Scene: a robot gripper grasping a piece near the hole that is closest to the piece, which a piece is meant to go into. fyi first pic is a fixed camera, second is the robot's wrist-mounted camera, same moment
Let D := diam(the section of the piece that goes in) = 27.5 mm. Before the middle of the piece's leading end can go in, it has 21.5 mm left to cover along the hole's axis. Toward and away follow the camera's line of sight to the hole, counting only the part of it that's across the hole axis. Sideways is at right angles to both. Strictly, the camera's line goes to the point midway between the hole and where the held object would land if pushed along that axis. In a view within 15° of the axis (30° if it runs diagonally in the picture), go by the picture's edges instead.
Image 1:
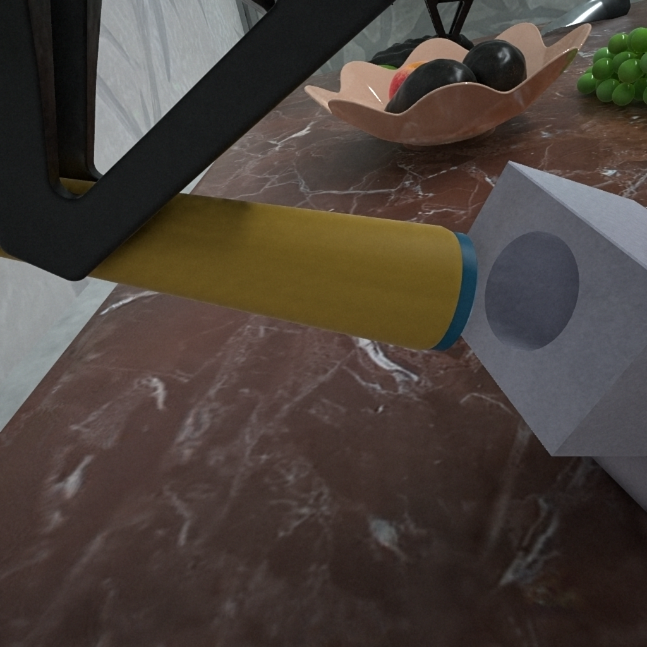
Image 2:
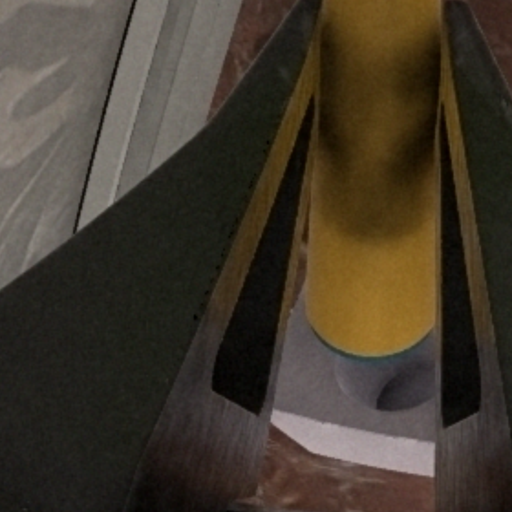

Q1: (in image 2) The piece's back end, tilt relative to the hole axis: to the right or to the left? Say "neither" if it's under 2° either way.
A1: right
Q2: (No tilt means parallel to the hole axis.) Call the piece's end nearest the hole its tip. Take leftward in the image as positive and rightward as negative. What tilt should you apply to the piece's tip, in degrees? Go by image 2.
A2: -15°
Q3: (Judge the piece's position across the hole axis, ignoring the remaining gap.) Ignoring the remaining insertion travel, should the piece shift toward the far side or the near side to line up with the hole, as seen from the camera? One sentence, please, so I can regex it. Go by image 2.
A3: It should shift toward the near side.
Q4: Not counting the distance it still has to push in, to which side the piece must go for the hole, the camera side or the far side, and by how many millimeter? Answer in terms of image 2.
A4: To the camera side, 3.1 mm.
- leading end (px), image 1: (452, 293)
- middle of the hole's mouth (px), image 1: (527, 291)
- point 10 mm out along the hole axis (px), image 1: (495, 285)
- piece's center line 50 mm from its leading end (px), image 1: (226, 253)
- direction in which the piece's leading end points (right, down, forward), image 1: [0.97, 0.15, 0.20]
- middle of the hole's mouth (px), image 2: (395, 360)
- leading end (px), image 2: (371, 315)
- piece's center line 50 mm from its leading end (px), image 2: (376, 182)
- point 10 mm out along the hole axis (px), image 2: (384, 346)
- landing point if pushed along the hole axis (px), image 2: (394, 348)
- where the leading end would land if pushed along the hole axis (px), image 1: (522, 304)
